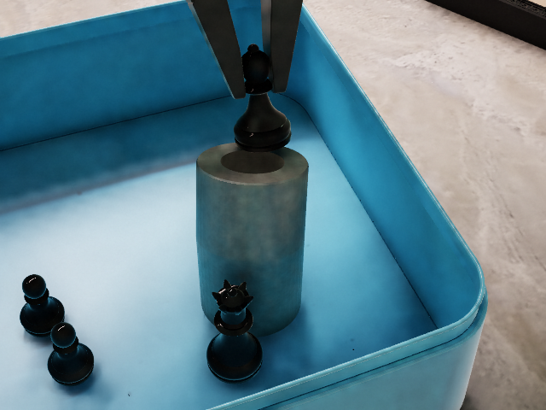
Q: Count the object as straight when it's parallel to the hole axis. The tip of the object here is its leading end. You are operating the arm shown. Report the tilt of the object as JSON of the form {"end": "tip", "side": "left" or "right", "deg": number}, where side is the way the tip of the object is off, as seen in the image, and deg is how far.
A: {"end": "tip", "side": "right", "deg": 8}

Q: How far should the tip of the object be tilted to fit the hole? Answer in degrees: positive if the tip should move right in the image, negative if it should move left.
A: -8°

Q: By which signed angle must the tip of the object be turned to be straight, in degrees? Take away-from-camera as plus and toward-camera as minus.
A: -6°

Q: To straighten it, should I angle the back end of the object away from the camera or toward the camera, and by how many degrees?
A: Away from the camera, 6 degrees

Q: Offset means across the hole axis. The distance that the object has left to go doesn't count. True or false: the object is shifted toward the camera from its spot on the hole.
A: False

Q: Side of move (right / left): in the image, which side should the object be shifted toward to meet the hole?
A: Left
